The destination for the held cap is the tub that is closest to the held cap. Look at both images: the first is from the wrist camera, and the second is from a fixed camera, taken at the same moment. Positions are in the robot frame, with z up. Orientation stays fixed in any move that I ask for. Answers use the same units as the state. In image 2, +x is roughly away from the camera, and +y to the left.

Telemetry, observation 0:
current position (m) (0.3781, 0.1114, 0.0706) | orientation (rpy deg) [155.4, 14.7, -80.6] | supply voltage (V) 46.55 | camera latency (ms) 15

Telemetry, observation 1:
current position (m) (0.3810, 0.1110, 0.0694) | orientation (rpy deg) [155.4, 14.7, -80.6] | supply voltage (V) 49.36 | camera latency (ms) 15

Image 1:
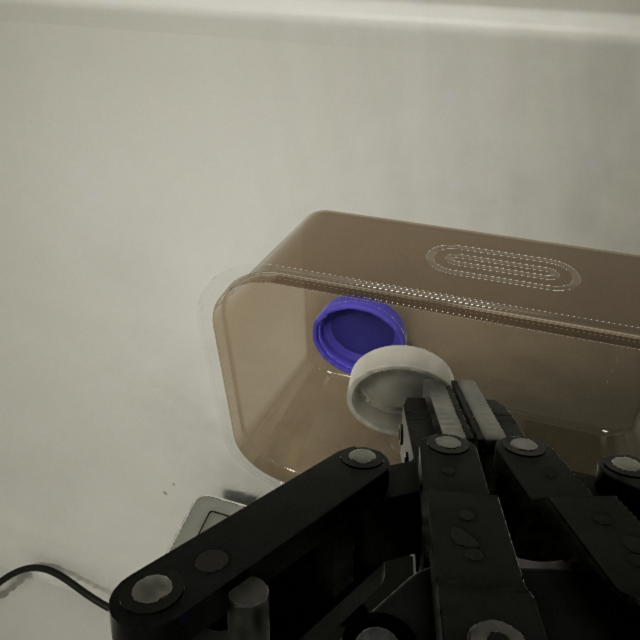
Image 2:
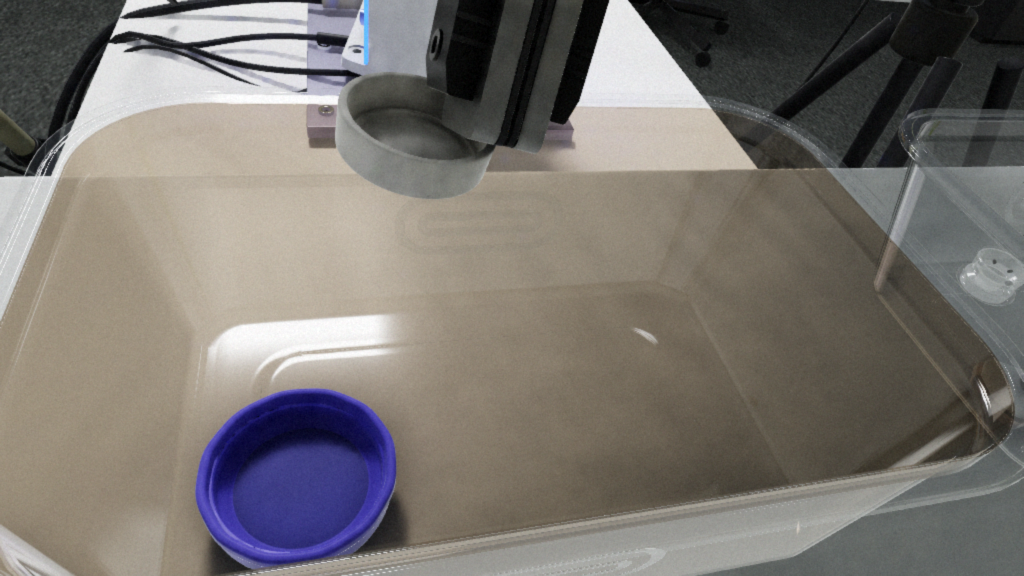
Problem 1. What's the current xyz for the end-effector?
(0.3810, 0.1110, 0.0694)
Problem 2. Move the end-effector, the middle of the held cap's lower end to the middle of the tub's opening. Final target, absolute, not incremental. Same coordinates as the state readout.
(0.3579, 0.0886, 0.0661)
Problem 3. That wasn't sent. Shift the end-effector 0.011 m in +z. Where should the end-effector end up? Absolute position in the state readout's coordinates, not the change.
(0.3810, 0.1110, 0.0804)
